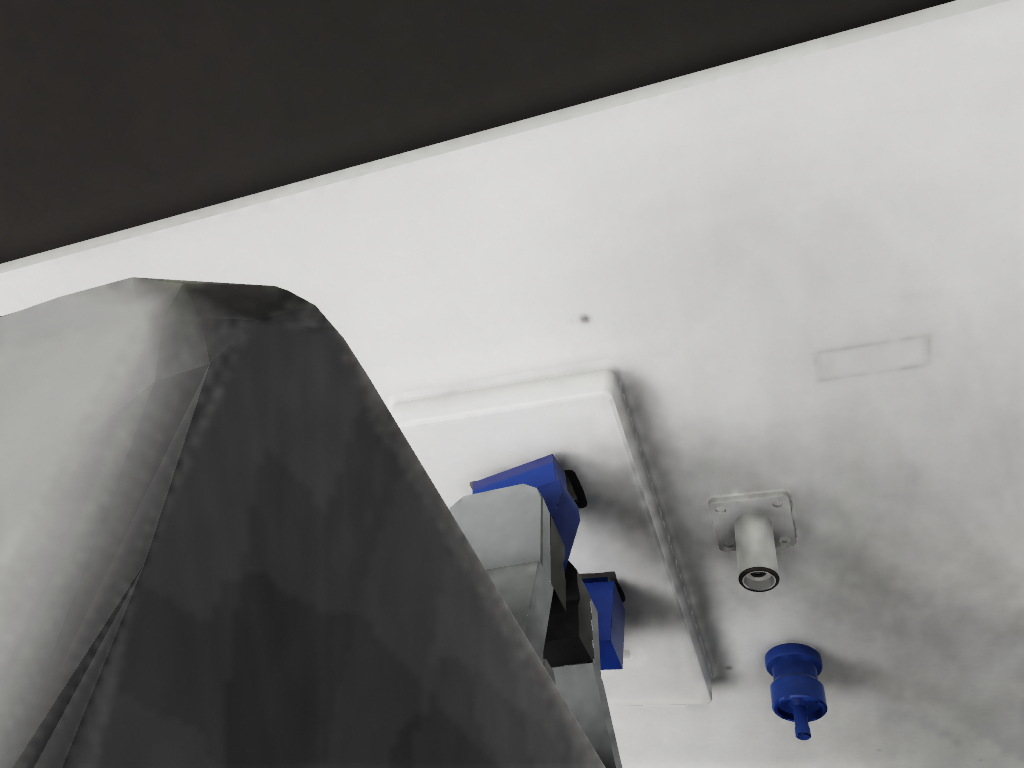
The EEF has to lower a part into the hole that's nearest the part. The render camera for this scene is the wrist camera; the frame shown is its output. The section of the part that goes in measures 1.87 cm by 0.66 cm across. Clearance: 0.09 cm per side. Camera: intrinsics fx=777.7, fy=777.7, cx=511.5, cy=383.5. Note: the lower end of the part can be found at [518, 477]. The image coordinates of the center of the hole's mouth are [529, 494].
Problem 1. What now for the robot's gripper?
Swing the part's tail end 11° left, pivoting on its leading end. Turn it 7° clockwise, as seen from its tail end. Move the part 2.9 mm right and 8.0 mm farther from the camera. Then guide it straight in.

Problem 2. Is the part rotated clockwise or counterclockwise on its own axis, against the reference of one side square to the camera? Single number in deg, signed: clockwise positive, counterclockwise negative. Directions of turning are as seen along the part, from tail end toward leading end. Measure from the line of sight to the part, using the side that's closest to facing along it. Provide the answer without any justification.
-23
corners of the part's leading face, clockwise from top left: [472, 482], [552, 453], [565, 473], [486, 500]
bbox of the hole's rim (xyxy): [479, 475, 579, 512]
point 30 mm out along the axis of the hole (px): [508, 611]
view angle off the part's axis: 47°
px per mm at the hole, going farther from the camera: 3.0
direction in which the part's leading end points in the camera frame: [-0.04, -0.65, 0.76]
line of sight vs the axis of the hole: 49°
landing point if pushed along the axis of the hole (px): [520, 467]
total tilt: 11°
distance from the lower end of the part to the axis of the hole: 8.5 mm
